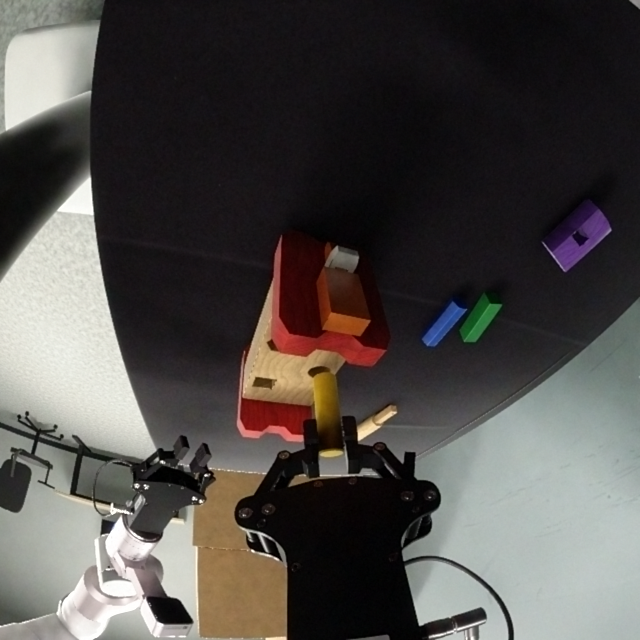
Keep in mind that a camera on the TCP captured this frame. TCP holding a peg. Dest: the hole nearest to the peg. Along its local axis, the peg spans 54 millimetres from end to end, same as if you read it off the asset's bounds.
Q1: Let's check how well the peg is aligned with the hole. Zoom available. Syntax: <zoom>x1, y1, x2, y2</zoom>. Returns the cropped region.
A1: <zoom>260, 330, 380, 450</zoom>
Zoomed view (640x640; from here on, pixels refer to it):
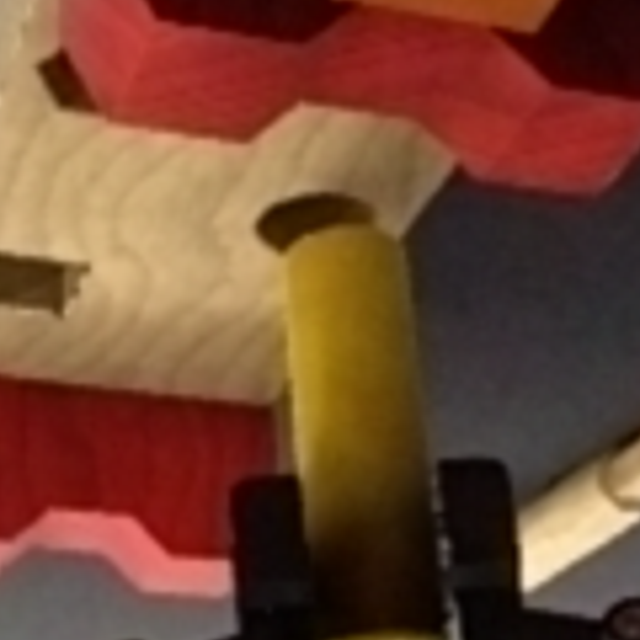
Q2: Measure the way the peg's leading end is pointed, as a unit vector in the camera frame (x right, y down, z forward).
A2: [-0.07, -0.76, 0.64]
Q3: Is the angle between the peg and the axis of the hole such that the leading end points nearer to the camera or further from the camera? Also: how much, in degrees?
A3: 1° nearer
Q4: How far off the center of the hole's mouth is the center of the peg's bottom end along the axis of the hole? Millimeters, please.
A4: 6.0 mm
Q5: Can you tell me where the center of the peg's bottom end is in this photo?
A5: [343, 251]
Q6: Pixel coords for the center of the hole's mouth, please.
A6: [316, 226]
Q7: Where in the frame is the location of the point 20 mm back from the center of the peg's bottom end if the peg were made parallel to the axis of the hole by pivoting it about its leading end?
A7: [355, 392]
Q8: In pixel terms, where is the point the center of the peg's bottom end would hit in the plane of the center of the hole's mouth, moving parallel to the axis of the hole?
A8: [339, 212]
